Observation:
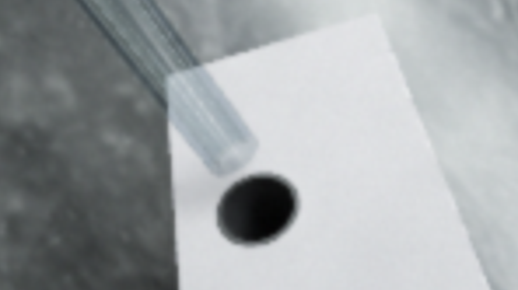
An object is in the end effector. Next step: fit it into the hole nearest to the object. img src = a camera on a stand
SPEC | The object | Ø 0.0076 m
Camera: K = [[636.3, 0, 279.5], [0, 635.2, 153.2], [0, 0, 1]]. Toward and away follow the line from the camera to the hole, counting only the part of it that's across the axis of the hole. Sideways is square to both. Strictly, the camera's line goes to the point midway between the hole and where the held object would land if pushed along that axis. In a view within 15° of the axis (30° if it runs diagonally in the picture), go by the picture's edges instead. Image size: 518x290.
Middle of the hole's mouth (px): (257, 208)
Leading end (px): (235, 157)
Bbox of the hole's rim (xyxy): [221, 177, 294, 241]
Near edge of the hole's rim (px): (271, 236)
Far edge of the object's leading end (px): (231, 145)
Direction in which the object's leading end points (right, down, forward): [0.50, 0.71, 0.49]
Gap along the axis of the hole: 4 mm
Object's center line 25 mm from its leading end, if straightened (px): (163, 15)
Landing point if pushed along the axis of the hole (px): (243, 173)

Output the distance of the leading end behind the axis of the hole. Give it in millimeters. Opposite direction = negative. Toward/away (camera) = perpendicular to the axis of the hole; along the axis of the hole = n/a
+6

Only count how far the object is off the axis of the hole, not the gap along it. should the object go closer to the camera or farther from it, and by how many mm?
closer to the camera, 6 mm

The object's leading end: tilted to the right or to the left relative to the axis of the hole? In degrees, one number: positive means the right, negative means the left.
+9

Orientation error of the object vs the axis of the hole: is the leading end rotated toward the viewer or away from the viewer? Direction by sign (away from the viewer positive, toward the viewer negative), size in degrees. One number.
-21

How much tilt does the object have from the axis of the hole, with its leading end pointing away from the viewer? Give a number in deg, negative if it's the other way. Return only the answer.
-21
